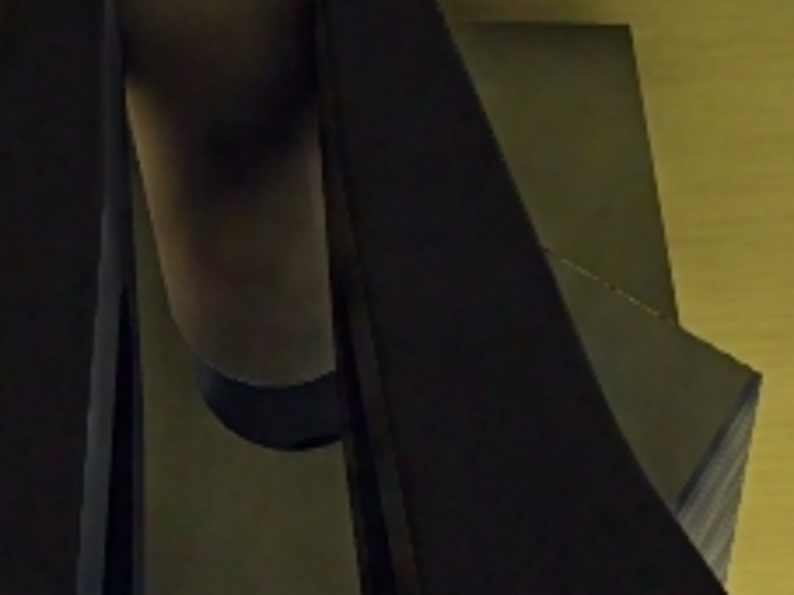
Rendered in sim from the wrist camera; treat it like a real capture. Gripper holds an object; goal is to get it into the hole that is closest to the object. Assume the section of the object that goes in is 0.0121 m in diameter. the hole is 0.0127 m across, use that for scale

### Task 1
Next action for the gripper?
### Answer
Shift the object 2.5 mm away from the camera. Then push it straight in.
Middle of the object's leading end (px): [279, 295]
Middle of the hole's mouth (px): [295, 349]
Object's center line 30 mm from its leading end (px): [240, 64]
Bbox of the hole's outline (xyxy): [191, 250, 400, 450]
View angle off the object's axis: 21.6°
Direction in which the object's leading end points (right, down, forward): [0.03, 0.51, 0.86]
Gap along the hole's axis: 16.0 mm
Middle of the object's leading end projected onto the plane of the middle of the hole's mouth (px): [300, 387]
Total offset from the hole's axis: 2.5 mm
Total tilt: 1.5°
